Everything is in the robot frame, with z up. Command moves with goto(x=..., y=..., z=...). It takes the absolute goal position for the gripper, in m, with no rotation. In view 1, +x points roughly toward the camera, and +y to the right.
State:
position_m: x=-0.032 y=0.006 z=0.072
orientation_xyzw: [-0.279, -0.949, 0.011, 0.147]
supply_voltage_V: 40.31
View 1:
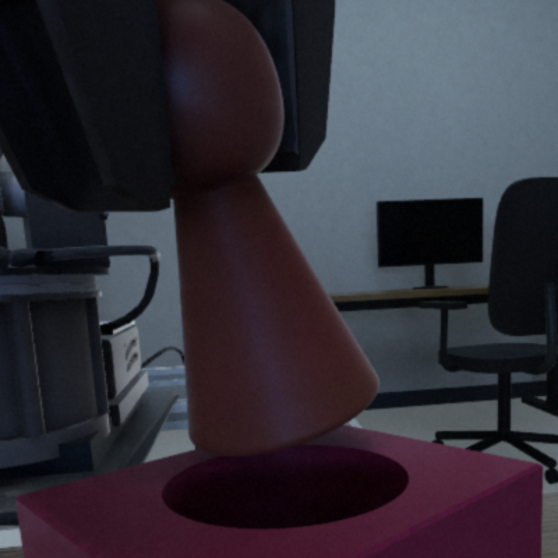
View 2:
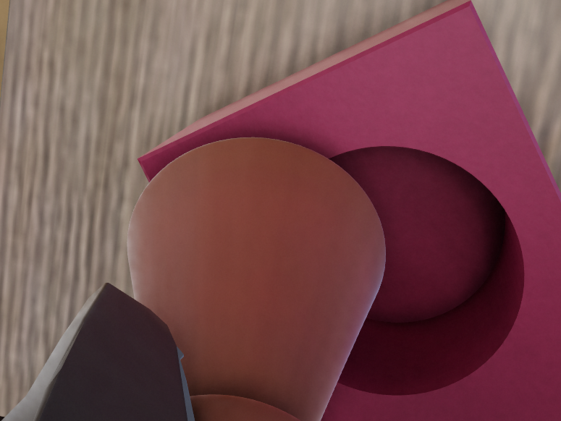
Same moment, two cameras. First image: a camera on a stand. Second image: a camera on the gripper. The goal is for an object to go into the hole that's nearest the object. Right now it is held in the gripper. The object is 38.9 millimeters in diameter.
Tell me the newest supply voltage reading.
40.31 V
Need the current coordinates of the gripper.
x=-0.032 y=0.006 z=0.072
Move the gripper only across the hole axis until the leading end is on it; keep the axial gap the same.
goto(x=-0.012, y=0.007, z=0.072)
